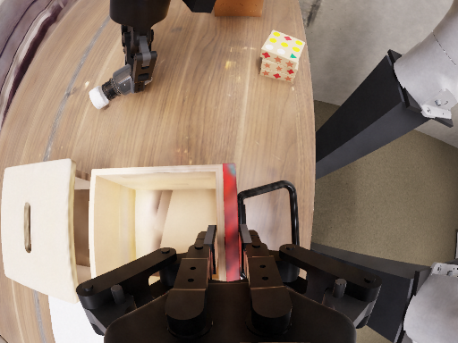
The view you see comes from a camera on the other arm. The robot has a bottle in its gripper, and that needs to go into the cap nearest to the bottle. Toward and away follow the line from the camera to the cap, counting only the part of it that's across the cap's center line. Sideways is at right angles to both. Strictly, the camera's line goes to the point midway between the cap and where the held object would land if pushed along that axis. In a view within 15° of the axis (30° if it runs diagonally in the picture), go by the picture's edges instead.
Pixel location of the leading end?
(106, 92)
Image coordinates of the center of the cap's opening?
(103, 94)
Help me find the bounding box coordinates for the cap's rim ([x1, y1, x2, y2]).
[98, 86, 108, 103]
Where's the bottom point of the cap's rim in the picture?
(108, 103)
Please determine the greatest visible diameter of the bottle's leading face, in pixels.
18 px
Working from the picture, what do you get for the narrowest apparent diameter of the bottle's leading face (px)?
6 px
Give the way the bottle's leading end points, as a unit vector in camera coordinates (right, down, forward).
[-0.89, 0.45, -0.03]
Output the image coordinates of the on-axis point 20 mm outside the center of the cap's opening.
(113, 88)
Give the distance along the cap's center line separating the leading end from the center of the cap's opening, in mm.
5.5 mm
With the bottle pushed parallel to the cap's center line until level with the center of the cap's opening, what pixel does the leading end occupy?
(103, 94)
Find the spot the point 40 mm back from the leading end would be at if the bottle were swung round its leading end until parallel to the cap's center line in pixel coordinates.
(126, 80)
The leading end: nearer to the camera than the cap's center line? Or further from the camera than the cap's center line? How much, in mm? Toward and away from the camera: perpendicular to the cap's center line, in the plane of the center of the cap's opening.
Hard to tell from this view: somewhere between 11.0 mm nearer and 16.0 mm further. A closer look or another angle would help.
